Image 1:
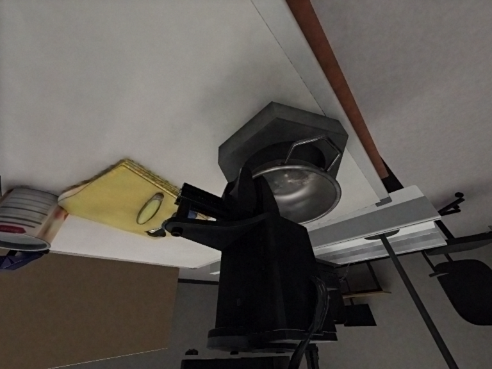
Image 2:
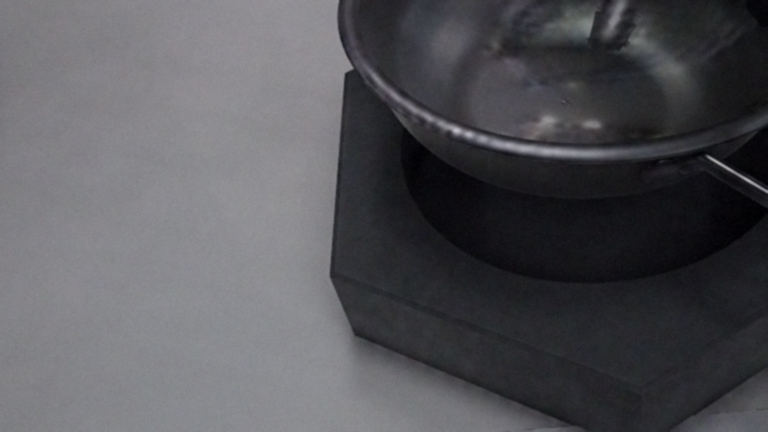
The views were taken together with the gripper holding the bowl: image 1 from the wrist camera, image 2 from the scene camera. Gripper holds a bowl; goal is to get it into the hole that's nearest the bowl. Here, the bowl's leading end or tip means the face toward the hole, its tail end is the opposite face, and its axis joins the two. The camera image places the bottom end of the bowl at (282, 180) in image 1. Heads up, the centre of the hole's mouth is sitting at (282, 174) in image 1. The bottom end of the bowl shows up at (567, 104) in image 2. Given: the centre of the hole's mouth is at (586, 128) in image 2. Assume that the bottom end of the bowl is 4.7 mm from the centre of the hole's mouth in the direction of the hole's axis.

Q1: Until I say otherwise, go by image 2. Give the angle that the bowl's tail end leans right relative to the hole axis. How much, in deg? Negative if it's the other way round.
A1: +6

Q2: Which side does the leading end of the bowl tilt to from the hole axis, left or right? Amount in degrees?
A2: Left, 6°

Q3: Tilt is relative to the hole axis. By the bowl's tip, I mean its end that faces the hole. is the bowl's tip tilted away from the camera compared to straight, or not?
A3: no

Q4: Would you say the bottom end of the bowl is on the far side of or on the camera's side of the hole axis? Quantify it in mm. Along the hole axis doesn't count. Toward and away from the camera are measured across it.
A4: Far side, 3.2 mm

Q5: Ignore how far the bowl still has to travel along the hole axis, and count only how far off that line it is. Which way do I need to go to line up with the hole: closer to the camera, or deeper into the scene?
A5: Closer to the camera.
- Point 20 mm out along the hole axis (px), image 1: (286, 189)
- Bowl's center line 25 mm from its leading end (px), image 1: (284, 199)
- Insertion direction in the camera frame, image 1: [-0.06, -0.80, 0.60]
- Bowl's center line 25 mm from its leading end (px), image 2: (575, 10)
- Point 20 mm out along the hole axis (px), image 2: (584, 60)
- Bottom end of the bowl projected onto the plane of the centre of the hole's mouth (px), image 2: (567, 119)
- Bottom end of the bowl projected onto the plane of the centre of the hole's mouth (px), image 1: (281, 177)
